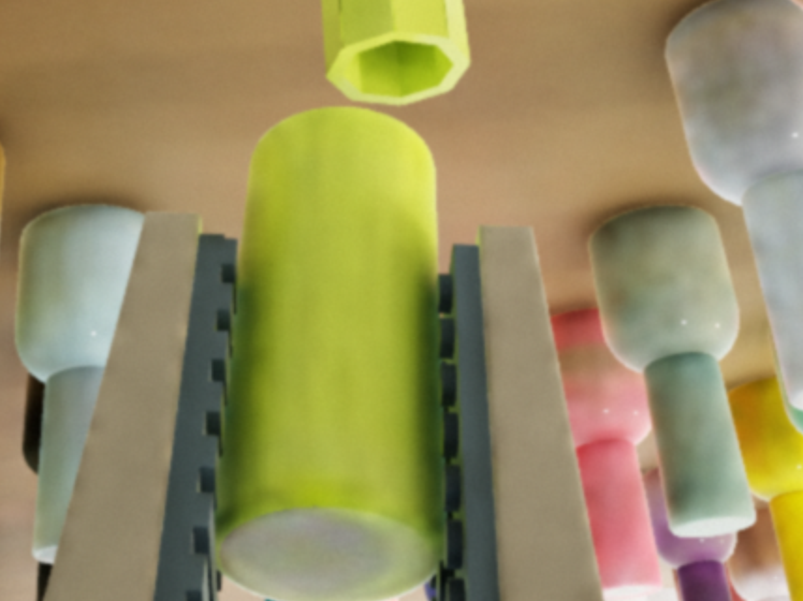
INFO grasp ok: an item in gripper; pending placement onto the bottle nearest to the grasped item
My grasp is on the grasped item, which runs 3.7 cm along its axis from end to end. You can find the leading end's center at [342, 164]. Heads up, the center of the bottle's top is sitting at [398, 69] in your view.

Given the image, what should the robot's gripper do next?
Swing the item's rear end 5 degrees right and 13 degrees away from the camera, pivoting on its leading end. Shift the item 5.8 mm right and 6.1 mm towards the camera. Then push it straight on.
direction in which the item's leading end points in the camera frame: [0.01, -0.67, 0.74]
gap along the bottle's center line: 5.8 mm
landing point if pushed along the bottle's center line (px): [338, 109]
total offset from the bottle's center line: 8.4 mm
